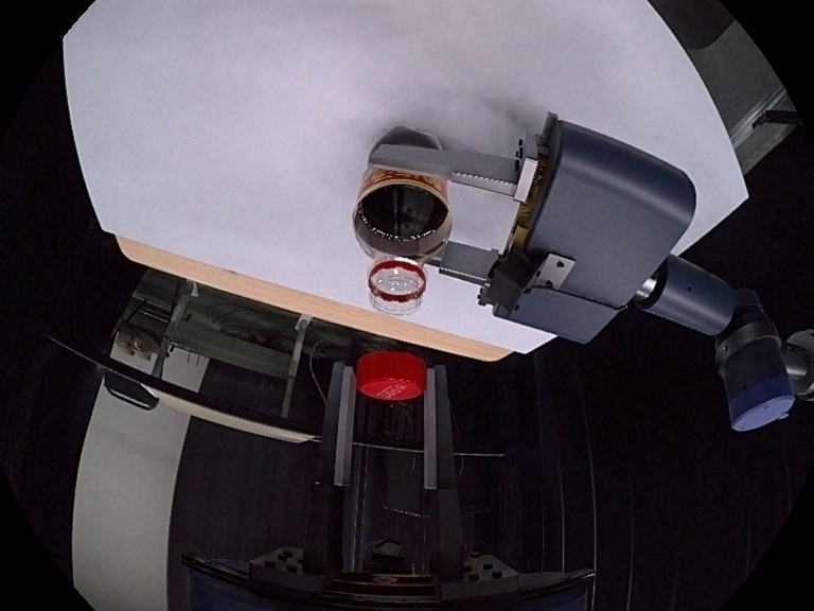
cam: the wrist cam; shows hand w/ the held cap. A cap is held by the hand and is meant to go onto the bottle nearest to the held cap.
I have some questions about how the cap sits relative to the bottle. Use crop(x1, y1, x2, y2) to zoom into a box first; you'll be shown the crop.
crop(300, 260, 470, 430)
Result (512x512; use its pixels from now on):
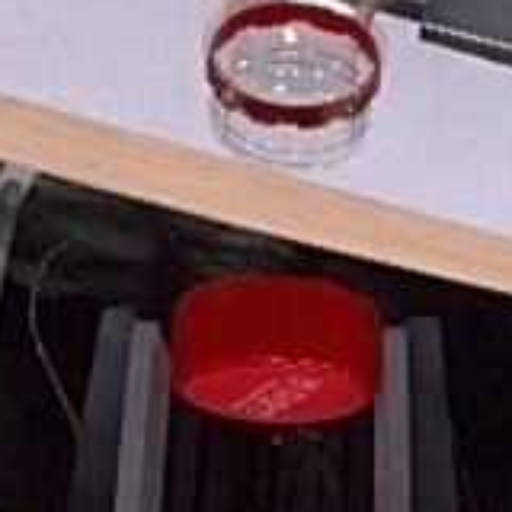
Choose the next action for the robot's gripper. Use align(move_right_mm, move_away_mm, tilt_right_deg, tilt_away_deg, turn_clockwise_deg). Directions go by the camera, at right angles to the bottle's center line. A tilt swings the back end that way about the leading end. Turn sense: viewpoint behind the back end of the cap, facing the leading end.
align(-0.2, 0.5, -1, 0, 0)
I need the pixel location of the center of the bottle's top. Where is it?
[288, 133]
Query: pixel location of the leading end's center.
[277, 315]
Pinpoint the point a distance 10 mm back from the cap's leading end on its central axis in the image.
[275, 380]
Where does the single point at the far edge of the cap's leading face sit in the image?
[275, 351]
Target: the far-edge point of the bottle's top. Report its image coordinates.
[286, 173]
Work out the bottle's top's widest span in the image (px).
153 px
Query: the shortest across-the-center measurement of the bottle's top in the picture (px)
85 px
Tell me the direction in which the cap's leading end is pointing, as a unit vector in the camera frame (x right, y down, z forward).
[0.02, -0.83, 0.56]
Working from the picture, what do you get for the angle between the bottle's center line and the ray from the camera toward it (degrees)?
56°
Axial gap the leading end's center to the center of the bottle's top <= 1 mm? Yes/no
No
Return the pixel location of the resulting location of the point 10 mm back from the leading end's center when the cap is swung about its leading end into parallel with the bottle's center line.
[273, 380]
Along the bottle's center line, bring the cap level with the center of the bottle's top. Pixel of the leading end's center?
[290, 132]
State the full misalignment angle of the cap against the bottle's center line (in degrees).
1°
